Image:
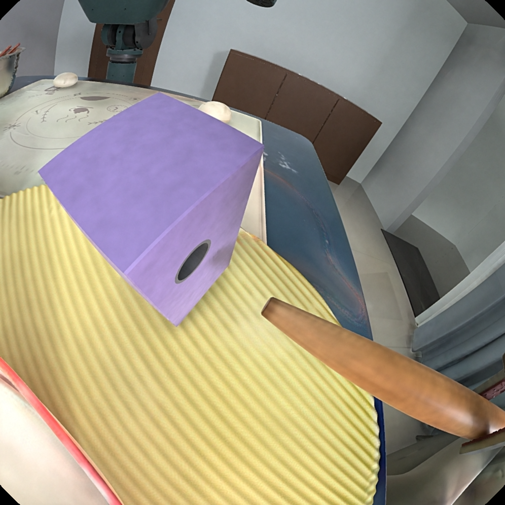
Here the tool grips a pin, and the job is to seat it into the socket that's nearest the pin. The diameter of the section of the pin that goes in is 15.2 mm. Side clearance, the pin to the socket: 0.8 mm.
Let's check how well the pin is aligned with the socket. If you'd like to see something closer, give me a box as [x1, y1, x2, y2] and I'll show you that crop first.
[140, 140, 420, 420]
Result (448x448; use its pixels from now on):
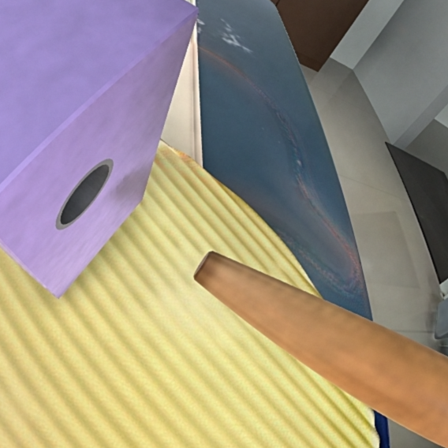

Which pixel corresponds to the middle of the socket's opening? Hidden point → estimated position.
(85, 194)

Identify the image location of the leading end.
(201, 263)

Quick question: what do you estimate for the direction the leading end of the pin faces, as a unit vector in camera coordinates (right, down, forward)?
[-0.84, -0.53, 0.07]

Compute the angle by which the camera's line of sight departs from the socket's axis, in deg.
74°

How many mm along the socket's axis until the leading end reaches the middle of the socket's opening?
30.1 mm

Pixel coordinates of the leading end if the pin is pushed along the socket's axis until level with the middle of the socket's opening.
(100, 187)

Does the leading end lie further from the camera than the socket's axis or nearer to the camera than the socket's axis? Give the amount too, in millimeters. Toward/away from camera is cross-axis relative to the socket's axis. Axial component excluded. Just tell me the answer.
further, 6.0 mm

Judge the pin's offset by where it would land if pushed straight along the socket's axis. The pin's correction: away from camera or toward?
Toward the camera.

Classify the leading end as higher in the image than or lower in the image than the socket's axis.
higher

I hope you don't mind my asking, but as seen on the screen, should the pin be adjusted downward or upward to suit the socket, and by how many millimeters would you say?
Downward, 3.6 mm

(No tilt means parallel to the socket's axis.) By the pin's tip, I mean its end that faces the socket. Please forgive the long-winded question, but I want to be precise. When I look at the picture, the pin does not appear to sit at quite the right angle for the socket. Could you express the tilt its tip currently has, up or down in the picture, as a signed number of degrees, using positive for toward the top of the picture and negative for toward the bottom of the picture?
-4°

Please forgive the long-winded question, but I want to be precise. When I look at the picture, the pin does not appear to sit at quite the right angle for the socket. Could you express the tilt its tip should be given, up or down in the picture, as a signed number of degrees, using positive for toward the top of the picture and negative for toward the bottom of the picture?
+4°
